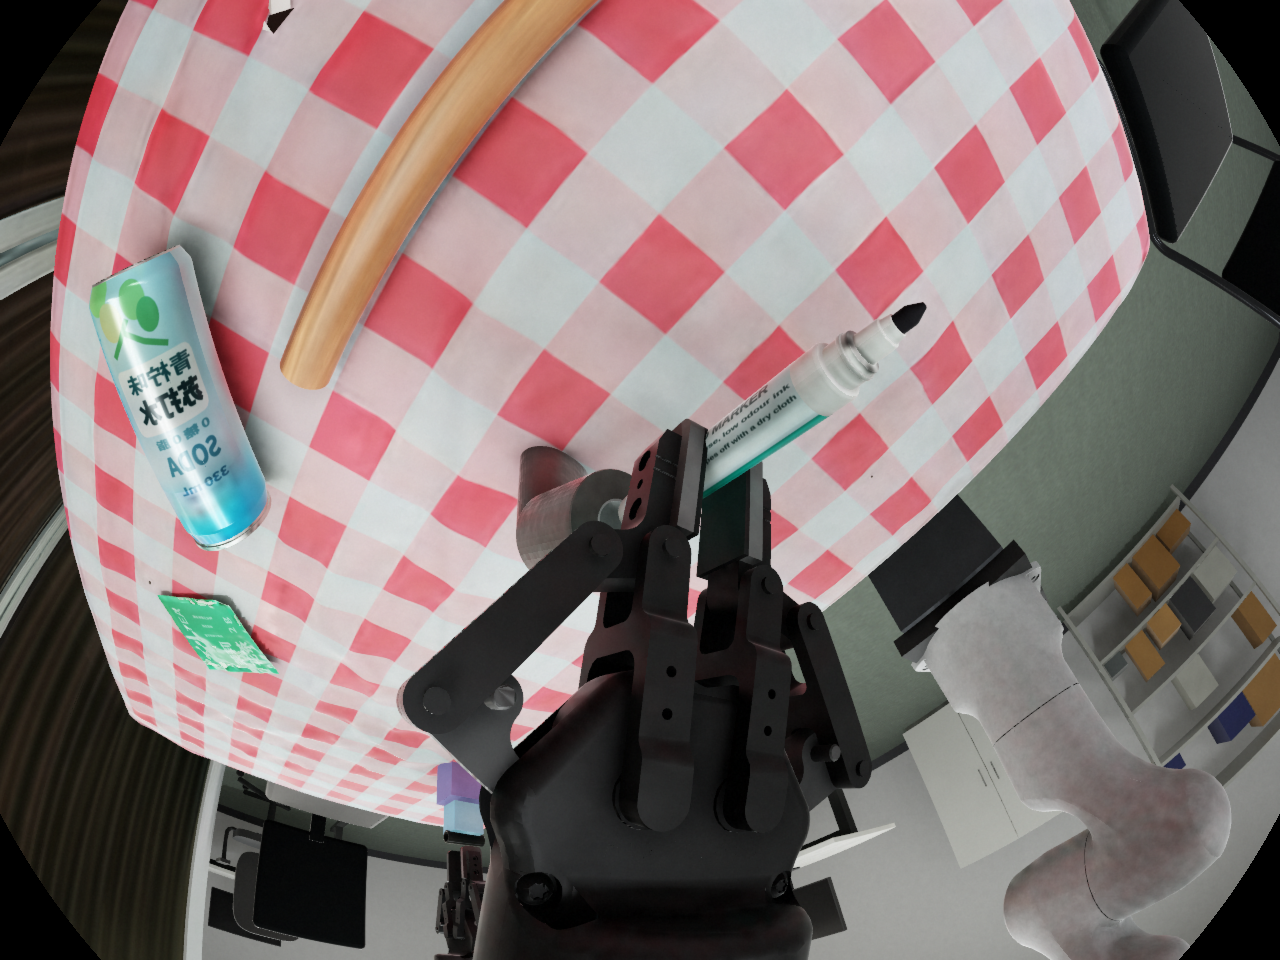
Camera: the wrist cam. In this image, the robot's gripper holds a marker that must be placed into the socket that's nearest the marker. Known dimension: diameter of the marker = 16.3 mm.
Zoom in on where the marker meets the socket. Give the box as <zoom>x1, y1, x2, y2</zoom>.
<zoom>550, 370, 760, 580</zoom>
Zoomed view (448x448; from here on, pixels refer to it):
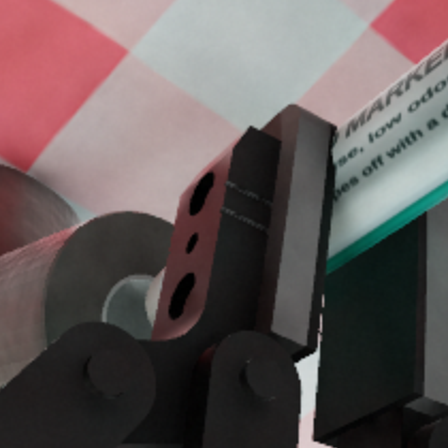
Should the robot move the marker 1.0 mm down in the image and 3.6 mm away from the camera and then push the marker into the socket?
Not yet. That move goes the wrong way. Tilt the marker's tail end 12° down in the image and 5° away from the camera, pivoting on its leading end. Shift the marker 1.0 mm down in the image and 3.6 mm towards the camera. Then push it straight in.
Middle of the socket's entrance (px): [145, 326]
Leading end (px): [181, 312]
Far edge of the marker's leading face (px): [215, 303]
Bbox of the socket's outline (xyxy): [105, 279, 183, 374]
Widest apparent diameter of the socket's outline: 97 px
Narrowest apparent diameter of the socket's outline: 76 px
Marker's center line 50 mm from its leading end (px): [354, 188]
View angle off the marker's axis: 37°
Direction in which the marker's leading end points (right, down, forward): [-0.49, 0.40, 0.77]
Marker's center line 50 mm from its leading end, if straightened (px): [398, 256]
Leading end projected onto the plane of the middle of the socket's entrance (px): [160, 317]
